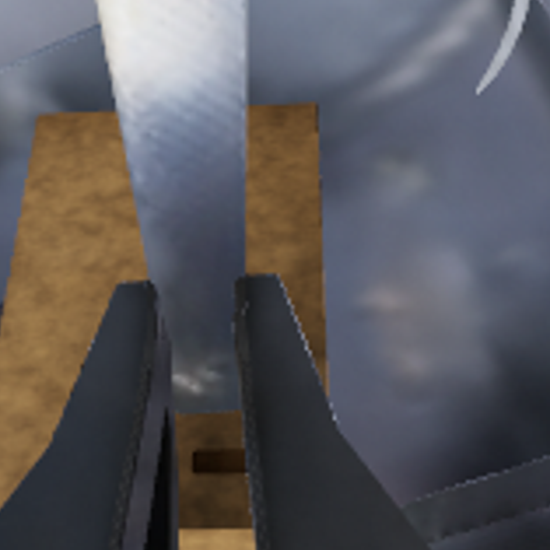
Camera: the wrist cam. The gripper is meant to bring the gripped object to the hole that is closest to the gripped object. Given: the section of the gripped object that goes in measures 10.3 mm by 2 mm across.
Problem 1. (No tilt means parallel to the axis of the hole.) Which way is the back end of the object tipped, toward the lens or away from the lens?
Toward the lens

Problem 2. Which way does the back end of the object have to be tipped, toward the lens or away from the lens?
Away from the lens

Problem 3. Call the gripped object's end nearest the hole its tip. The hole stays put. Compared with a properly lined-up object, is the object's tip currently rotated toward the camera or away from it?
The tip is rotated 5° away from the camera.

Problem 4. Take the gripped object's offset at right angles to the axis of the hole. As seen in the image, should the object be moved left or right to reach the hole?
Right

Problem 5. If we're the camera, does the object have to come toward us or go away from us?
away from us
